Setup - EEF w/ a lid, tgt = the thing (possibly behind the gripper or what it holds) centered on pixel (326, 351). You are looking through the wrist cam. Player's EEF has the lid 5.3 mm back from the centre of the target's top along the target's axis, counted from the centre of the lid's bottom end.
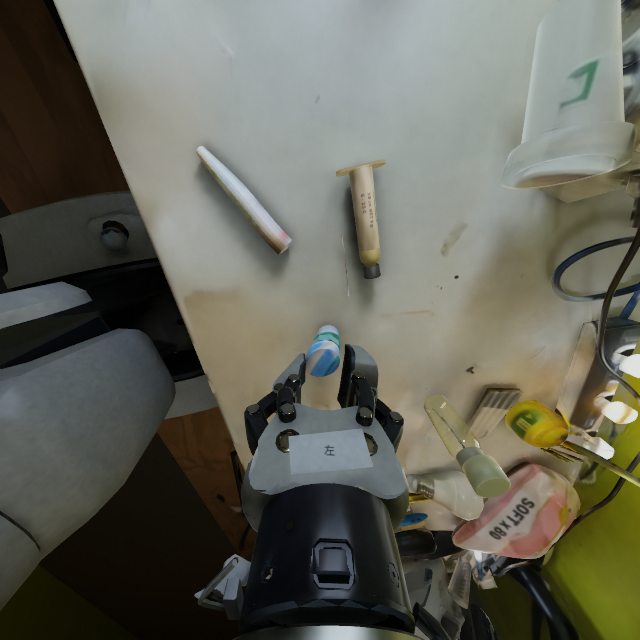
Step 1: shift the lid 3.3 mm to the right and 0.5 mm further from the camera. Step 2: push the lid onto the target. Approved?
No. Swing the lid's tail end 5 degrees nearer to the camera, pivoting on its leading end. Then make that move, and push it straight on.
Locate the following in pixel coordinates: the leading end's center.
(322, 354)
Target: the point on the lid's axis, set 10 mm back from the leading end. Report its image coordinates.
(323, 360)
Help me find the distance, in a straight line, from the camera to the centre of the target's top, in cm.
22.3 cm
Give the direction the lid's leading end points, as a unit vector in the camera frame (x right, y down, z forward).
[-0.01, -0.47, 0.88]
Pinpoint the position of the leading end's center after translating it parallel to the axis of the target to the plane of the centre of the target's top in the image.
(322, 351)
